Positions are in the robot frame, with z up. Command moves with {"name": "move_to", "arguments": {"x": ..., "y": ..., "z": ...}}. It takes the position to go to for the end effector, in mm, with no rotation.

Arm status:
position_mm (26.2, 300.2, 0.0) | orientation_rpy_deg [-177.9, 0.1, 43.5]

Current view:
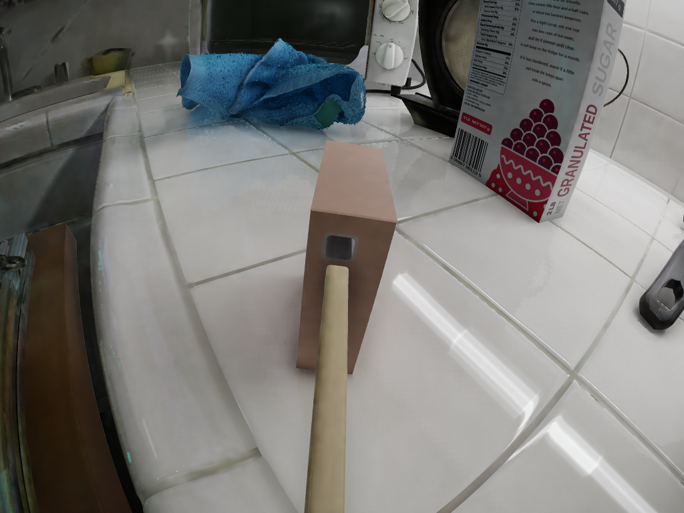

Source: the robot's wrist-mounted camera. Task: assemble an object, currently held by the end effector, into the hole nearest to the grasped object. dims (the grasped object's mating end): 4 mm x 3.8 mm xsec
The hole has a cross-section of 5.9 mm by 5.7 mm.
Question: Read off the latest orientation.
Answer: [-177.9, 0.1, 43.5]
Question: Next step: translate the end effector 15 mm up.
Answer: {"name": "move_to", "arguments": {"x": 26.2, "y": 300.2, "z": 15.0}}
